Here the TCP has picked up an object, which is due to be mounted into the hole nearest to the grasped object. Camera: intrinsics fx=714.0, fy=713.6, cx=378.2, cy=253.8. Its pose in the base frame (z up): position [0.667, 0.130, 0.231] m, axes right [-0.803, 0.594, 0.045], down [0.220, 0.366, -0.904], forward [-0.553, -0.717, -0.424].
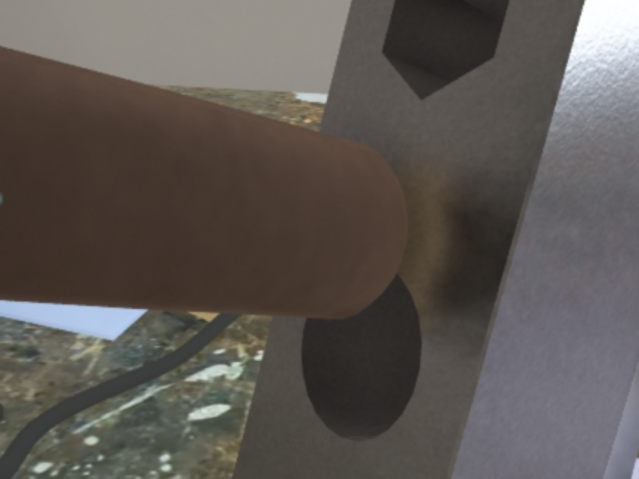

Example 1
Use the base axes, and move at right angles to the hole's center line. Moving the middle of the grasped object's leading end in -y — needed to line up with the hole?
No

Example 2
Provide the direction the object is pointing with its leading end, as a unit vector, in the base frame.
[-0.94, -0.02, -0.35]

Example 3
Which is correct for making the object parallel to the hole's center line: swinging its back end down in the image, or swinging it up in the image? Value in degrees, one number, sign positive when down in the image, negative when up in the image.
-2

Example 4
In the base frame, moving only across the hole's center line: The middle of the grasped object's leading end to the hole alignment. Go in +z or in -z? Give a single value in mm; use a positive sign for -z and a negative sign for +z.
21

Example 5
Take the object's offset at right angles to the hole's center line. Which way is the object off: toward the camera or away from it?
Toward the camera, 1 mm.

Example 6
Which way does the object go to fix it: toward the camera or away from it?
Away from the camera, 1 mm.
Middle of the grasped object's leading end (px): (354, 232)
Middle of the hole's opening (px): (356, 347)
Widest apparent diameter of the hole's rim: 183 px
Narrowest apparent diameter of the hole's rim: 120 px
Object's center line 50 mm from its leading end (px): (110, 193)
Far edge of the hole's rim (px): (302, 336)
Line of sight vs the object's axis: 49 degrees
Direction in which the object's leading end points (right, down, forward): [0.73, 0.10, 0.68]
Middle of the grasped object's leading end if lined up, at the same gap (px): (337, 346)
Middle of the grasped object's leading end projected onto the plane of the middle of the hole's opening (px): (373, 236)
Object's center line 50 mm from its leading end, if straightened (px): (109, 184)
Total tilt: 2 degrees
